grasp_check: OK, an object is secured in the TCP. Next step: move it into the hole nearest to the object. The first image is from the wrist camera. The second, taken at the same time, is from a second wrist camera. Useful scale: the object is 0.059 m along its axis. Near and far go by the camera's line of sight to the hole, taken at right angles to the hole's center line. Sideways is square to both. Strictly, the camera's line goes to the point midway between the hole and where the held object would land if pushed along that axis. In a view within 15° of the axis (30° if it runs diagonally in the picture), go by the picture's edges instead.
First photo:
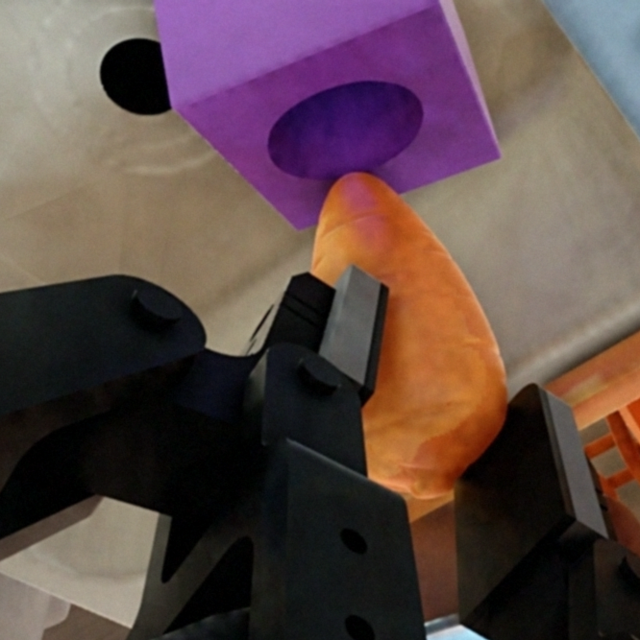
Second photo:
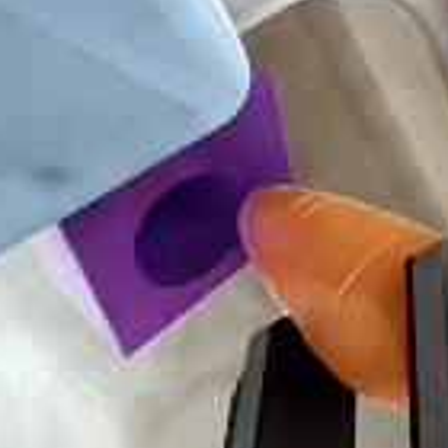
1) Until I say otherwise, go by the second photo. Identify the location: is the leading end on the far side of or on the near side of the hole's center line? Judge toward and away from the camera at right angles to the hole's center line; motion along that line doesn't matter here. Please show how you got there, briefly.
The second photo: leading end at (249, 203), hole at (193, 229)
The first photo: leading end at (354, 177), hole at (346, 134)
Let g be the gap along the axis, d the offset away from the second photo's camera, and s the offset downward in the second photo
s ≈ -11.1 mm
In the second photo it looks 5.3 mm out along the axis: 0.77 g + 0.64 d + 0.03 s = 5.3
In the first photo it looks -0.4 mm across the axis (right is positive): -0.81 d - 0.59 s = -0.4
Solving: g = 0.2 mm, d = 8.6 mm
Answer: far side
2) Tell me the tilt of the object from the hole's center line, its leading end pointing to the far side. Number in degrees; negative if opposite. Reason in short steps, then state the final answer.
If it were straight, the object would be seen about 52° from end-on
It's seen about 51° from end-on
Its back end leans 52 - 51 = 1° to the near side, so its leading end points to the far side
Answer: 1
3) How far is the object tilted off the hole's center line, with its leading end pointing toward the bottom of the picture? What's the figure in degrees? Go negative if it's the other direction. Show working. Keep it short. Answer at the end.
Leading end at (249, 203)
30 mm back along its center line: (350, 277)
If it were straight, that would be at (351, 279)
The difference has a component of 1.0 px toward the top of the picture
At about 5.39 px/mm, that's 1.0 / 5.39 = 0.2 mm
Its back end leans asin(0.2 / 30) = 0° that way
Answer: 0
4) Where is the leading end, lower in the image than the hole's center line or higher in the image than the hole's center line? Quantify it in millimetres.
higher, 11.1 mm
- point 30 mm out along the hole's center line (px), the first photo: (385, 297)
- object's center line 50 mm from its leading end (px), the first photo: (424, 441)
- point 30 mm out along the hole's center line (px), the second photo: (294, 313)
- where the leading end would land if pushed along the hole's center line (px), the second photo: (248, 202)
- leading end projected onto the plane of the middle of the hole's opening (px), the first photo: (354, 176)
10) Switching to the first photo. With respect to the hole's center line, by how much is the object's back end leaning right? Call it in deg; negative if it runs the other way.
1
